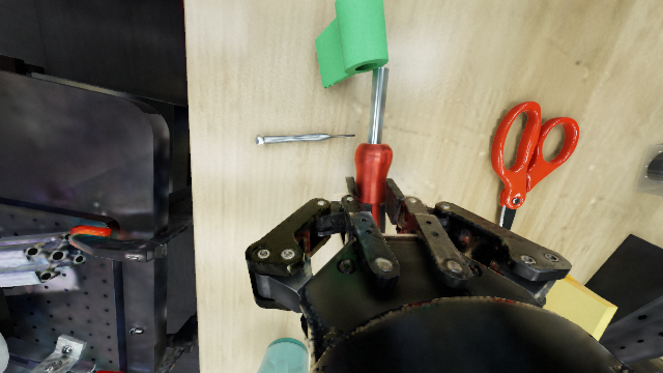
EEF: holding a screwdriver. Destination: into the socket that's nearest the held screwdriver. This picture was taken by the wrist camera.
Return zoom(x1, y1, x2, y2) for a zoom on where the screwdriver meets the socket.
zoom(330, 40, 440, 150)
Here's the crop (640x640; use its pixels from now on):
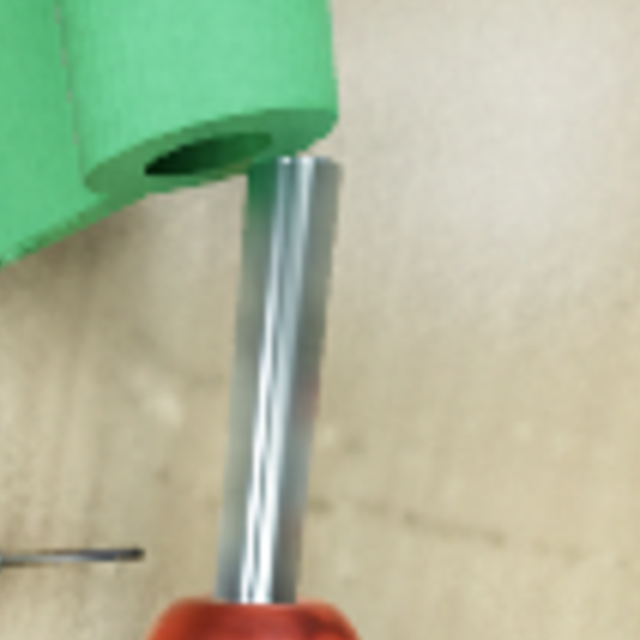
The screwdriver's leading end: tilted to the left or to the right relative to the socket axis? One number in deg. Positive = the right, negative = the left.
12
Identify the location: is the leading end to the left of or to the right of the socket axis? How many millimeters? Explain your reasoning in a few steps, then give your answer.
Leading end at [294, 165], socket at [207, 155]
Gap along the axis ≈ 2.1 mm
Pushed straight in, it lands at [292, 144]
Its miss has a component of 86.4 px to the right
Scale that way ≈ 9.25 px/mm
Offset = 86.4 / 9.25 = 9.3 mm
Answer: right, 9.3 mm
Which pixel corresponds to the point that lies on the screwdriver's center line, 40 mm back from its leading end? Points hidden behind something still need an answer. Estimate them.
[263, 526]
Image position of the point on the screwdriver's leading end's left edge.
[247, 166]
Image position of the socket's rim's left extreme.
[143, 172]
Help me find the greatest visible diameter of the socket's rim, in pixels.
135 px
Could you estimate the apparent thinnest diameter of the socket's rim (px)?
32 px
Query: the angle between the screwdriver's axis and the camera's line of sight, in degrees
78 degrees
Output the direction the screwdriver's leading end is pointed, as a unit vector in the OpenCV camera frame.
[0.02, -0.95, -0.32]
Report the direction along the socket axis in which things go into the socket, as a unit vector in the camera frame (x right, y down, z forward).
[-0.18, -0.94, -0.27]
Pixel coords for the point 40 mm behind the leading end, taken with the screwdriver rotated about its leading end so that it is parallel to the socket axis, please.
[331, 521]
